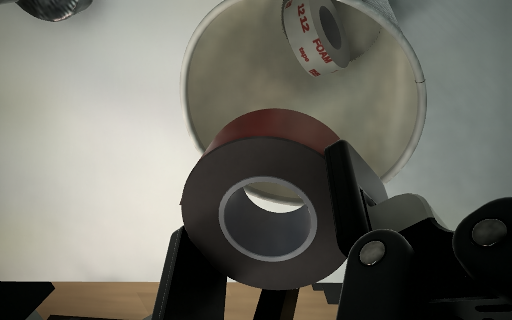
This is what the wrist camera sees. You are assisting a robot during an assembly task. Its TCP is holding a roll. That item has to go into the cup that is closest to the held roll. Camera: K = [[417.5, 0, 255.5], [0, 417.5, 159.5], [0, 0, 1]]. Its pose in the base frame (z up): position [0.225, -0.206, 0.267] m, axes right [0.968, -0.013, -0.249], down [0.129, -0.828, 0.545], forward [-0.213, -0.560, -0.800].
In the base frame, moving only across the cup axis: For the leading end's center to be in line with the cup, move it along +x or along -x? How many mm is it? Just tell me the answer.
1.9 mm +x
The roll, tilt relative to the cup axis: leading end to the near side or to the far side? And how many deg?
10° to the far side
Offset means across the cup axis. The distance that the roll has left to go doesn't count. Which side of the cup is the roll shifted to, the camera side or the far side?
The far side, 17.5 mm.
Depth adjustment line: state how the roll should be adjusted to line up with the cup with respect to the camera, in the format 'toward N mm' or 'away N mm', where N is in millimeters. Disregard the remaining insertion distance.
toward 17.5 mm
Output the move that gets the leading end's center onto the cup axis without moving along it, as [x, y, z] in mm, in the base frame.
[1.9, 17.7, 0.0]
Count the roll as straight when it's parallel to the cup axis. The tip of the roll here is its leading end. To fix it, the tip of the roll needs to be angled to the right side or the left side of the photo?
It needs to be angled to the right side.
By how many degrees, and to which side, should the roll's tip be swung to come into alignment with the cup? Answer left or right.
2 degrees, right
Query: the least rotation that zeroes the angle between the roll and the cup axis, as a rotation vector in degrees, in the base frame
[9, -5, 0]
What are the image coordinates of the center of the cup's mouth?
[293, 112]
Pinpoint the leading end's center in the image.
[276, 180]
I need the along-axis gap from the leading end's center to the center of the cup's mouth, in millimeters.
17.7
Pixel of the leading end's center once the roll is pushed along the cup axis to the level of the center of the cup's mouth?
[286, 153]
